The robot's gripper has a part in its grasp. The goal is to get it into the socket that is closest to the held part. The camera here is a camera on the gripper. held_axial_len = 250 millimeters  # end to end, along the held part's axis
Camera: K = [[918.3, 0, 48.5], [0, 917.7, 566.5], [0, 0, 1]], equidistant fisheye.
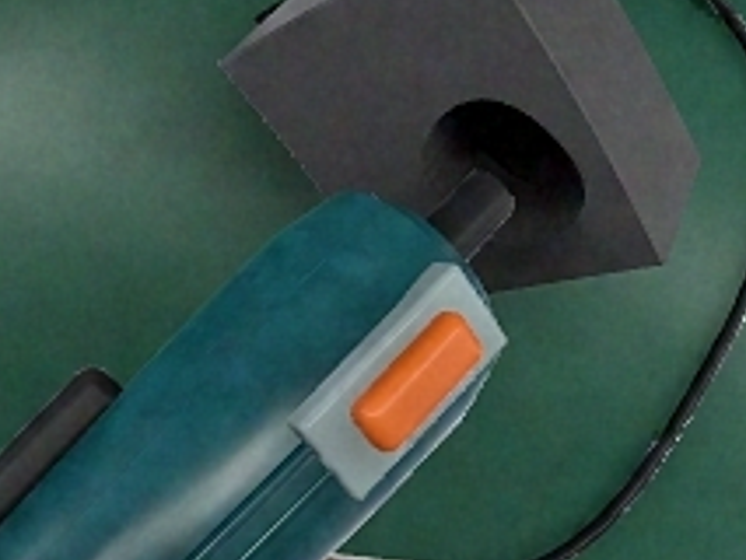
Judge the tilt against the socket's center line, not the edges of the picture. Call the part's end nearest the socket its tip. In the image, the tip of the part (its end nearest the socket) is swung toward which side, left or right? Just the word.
right
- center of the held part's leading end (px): (492, 191)
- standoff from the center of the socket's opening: 4.9 mm
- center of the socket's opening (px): (500, 176)
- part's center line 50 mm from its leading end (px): (285, 407)
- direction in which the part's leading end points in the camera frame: [0.70, -0.71, -0.12]
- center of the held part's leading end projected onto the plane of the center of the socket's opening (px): (502, 175)
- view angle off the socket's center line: 40°
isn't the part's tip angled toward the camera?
yes
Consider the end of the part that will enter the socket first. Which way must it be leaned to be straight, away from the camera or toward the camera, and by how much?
Away from the camera, 19°
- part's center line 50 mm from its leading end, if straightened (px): (356, 408)
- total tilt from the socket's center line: 22°
